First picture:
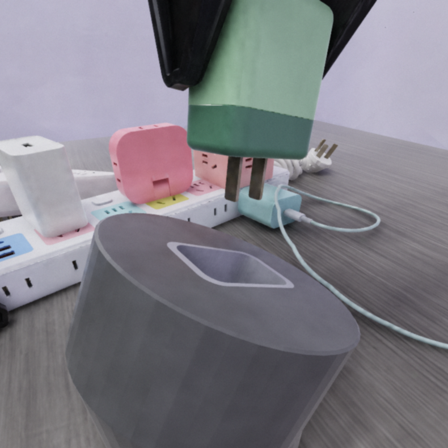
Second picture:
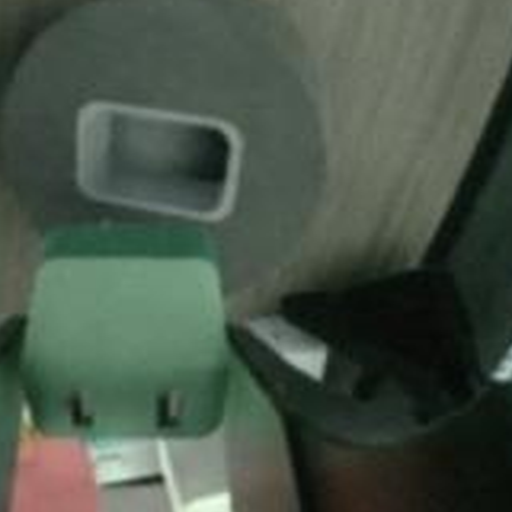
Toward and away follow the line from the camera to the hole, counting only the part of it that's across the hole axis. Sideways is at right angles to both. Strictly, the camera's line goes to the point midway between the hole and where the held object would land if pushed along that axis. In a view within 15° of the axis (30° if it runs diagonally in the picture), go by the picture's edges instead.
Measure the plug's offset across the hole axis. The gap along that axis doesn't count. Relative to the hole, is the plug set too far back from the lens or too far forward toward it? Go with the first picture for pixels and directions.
Too far back from the lens, 6.6 mm.
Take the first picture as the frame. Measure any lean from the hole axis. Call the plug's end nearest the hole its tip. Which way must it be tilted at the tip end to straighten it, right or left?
left
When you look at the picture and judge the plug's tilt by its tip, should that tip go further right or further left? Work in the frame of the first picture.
The tip should go further left.
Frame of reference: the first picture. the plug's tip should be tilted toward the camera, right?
yes
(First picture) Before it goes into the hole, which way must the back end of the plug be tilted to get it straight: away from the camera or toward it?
The back end must be tilted 6° away from the camera.
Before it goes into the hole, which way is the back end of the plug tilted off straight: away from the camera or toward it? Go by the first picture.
The back end is tilted 6° toward the camera.
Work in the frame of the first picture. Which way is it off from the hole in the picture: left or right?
Left
